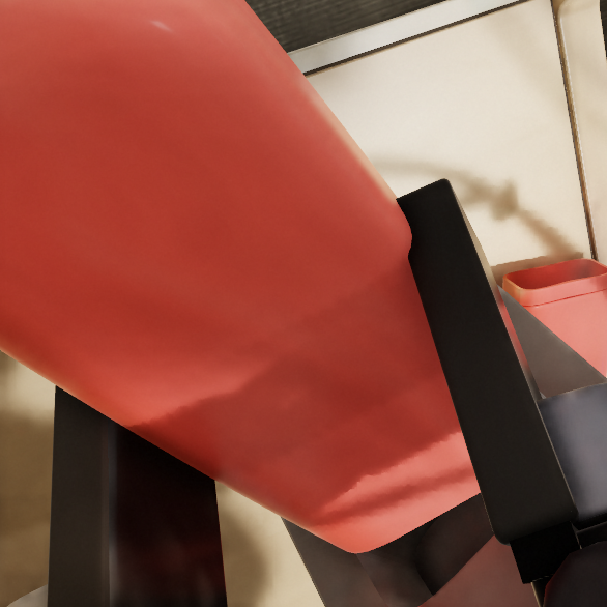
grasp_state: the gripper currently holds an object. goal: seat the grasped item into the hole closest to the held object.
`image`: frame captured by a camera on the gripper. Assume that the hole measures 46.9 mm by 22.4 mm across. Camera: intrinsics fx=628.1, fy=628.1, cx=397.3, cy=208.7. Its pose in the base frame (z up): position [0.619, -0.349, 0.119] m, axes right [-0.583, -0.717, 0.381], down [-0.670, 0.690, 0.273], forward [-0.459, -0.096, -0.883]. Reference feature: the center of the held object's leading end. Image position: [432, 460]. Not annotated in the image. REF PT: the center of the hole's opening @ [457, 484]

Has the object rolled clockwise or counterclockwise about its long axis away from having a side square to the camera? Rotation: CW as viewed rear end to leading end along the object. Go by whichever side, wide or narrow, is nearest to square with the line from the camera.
clockwise

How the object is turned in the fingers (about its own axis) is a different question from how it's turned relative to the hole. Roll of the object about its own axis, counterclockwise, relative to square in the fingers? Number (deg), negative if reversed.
9

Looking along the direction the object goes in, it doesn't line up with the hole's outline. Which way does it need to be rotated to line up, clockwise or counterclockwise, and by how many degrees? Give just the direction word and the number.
counterclockwise 14

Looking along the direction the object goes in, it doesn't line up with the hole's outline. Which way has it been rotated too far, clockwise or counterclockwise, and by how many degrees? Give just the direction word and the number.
clockwise 14

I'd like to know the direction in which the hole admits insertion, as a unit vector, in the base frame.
[-0.95, 0.00, -0.30]

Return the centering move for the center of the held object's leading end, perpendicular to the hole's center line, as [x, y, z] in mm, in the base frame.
[-1.3, -0.3, 4.2]

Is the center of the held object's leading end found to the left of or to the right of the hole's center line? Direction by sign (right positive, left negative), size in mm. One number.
-2.9

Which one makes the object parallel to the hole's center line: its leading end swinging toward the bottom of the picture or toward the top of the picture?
up

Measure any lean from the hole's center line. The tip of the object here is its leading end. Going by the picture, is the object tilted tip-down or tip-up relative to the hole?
tip-down

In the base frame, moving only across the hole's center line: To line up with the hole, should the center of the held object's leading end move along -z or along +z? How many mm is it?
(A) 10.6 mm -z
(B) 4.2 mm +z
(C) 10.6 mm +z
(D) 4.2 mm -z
B

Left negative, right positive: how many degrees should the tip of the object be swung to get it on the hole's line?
4°

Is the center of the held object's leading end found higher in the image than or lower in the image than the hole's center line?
higher

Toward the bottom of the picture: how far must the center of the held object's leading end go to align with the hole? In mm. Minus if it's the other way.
3.3

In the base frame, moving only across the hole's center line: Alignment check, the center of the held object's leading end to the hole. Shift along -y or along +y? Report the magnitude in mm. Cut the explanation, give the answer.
0.3 mm -y

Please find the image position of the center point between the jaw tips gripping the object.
[281, 285]

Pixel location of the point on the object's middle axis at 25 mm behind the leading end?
[378, 411]

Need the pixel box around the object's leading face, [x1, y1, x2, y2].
[319, 361, 560, 569]

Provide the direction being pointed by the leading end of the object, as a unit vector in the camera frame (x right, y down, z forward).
[0.38, 0.60, 0.70]

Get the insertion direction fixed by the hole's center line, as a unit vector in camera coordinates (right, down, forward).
[0.44, 0.56, 0.71]

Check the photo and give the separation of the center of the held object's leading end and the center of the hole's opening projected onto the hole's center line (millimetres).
5.2

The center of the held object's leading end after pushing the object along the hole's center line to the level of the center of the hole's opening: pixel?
[443, 467]
